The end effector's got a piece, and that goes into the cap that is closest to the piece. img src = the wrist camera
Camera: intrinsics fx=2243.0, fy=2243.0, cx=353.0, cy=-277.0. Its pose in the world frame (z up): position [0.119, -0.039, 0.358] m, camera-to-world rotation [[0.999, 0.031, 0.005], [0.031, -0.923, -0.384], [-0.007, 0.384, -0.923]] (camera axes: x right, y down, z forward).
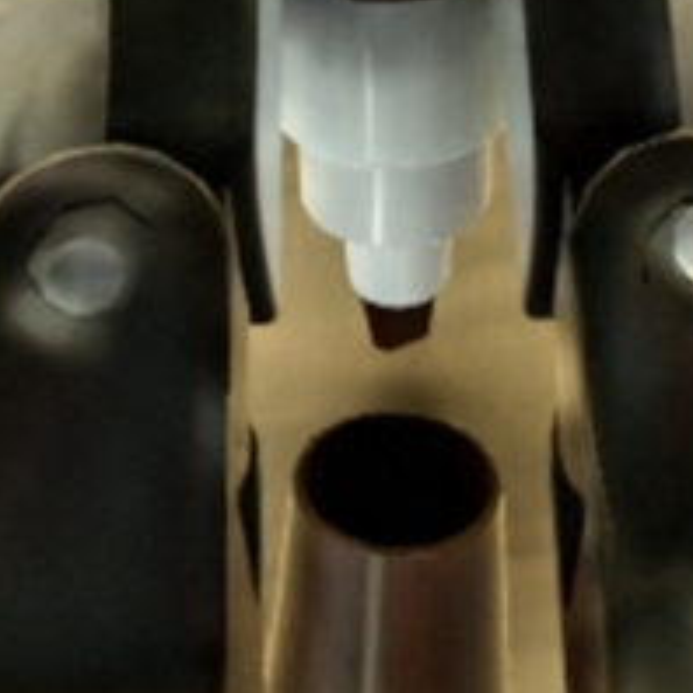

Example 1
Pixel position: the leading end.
(406, 348)
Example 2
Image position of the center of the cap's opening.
(397, 478)
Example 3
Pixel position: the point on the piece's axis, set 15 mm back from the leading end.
(400, 166)
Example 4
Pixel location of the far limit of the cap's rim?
(400, 413)
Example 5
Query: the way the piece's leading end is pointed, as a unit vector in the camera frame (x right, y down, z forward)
[0.03, 0.91, 0.41]
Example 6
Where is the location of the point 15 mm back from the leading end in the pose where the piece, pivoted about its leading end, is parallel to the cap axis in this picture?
(415, 161)
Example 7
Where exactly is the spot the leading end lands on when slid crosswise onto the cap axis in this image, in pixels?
(405, 311)
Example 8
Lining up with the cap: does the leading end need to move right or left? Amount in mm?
0.2 mm left
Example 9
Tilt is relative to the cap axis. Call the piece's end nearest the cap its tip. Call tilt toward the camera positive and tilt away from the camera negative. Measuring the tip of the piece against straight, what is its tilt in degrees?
-2°
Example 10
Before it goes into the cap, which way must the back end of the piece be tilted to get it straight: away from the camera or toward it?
The back end must be tilted 2° away from the camera.
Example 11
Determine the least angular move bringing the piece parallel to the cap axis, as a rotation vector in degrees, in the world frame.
[-2, 0, -4]
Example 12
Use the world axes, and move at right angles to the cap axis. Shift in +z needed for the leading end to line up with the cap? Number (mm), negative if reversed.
-4.1
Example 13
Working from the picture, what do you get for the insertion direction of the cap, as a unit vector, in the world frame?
[0.00, -1.00, 0.00]
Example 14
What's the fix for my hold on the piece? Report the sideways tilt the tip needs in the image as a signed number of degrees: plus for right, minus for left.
-4°
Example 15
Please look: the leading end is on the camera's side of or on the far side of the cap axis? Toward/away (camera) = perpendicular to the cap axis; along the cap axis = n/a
camera's side
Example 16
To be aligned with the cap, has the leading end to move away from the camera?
yes
